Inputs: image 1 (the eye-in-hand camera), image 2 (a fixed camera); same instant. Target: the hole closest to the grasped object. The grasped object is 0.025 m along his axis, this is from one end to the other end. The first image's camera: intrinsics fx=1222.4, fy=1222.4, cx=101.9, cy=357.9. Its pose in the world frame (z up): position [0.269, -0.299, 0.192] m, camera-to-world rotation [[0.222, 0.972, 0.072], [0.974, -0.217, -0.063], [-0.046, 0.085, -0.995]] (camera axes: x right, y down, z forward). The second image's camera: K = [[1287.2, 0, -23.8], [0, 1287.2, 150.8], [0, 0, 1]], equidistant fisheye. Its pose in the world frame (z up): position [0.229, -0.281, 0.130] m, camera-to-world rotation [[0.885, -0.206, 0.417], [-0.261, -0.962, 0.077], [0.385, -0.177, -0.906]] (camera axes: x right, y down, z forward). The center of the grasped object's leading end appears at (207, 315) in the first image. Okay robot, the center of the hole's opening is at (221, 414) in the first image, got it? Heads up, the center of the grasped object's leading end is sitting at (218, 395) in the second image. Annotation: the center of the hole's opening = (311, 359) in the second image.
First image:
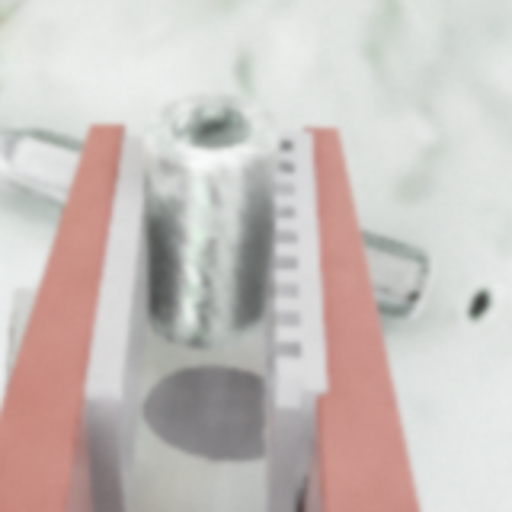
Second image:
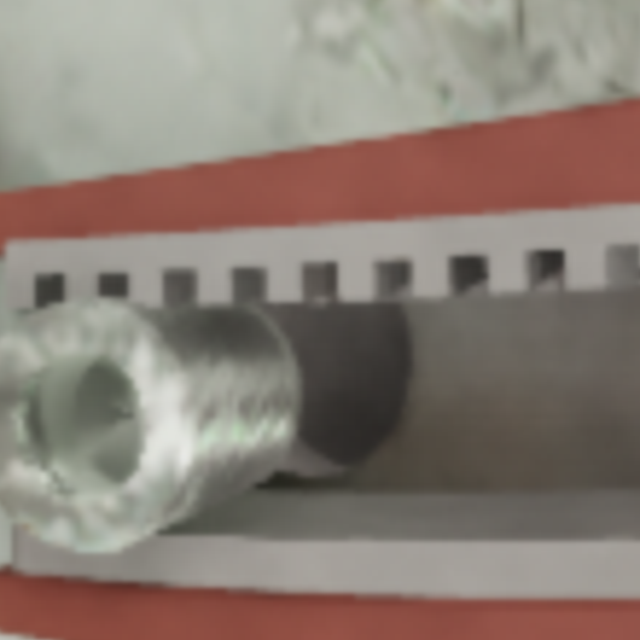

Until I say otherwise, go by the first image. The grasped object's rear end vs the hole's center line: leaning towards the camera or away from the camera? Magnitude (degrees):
8° towards

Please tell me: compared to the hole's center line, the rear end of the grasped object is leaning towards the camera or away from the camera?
towards

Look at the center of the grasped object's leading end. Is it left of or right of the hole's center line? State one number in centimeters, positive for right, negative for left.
-0.3

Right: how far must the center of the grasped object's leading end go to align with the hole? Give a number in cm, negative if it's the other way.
+0.3

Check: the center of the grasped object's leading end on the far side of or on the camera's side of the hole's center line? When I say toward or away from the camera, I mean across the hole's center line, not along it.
far side

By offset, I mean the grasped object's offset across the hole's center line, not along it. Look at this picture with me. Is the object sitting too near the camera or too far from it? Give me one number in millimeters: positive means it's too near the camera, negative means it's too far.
-2 mm

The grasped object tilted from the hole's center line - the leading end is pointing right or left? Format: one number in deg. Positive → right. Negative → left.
+5

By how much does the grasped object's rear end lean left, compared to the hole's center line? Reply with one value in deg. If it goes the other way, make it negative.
+5

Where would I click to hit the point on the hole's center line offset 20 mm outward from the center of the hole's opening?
(244, 272)

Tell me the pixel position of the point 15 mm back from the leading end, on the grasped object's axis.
(209, 209)

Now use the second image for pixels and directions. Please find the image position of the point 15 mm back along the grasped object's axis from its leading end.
(146, 412)

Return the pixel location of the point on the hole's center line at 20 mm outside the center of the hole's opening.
(206, 344)

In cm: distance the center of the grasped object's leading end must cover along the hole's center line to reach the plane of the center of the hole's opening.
1.2 cm

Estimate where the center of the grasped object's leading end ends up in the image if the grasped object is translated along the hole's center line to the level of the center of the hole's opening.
(281, 399)

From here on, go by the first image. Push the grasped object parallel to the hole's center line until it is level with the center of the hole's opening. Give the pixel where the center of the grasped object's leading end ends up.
(195, 397)
